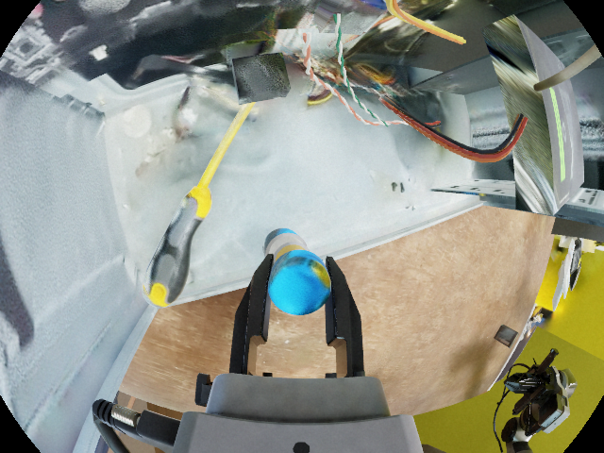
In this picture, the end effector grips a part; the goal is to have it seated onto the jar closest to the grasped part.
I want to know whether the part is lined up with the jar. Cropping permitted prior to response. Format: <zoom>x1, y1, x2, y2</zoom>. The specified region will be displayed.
<zoom>240, 220, 340, 320</zoom>
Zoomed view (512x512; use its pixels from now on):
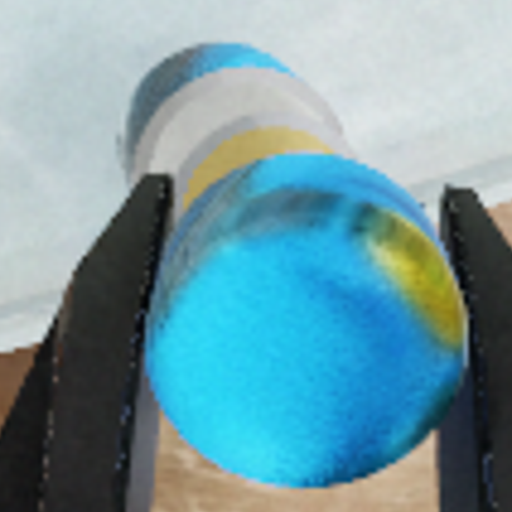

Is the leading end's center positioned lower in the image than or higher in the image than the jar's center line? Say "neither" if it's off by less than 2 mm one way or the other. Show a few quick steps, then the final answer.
Leading end at (304, 289), jar at (270, 212)
Gap along the axis ≈ 19.7 mm
Pushed straight on, it lands at (266, 234)
Its miss has a component of 21.3 px down in the image
Scale that way ≈ 7.29 px/mm
Offset = 21.3 / 7.29 = 2.9 mm
Final answer: Lower

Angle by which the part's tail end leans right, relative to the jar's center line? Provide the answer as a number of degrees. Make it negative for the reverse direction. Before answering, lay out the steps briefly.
Leading end at (304, 289)
10 mm back along its center line: (305, 324)
If it were straight, that would be at (327, 323)
The difference has a component of 21.3 px left
At about 9.08 px/mm, that's 21.3 / 9.08 = 2.3 mm
Its tail end leans asin(2.3 / 10) = 13° that way, so its leading end points right
Final answer: -13

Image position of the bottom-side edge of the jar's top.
(271, 309)

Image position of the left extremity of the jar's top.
(165, 220)

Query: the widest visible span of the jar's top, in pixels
207 px

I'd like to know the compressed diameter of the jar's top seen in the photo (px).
190 px

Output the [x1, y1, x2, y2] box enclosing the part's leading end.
[160, 151, 448, 416]

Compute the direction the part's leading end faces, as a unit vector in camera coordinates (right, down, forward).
[-0.03, -0.17, 0.98]

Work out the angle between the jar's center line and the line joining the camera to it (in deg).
22 deg
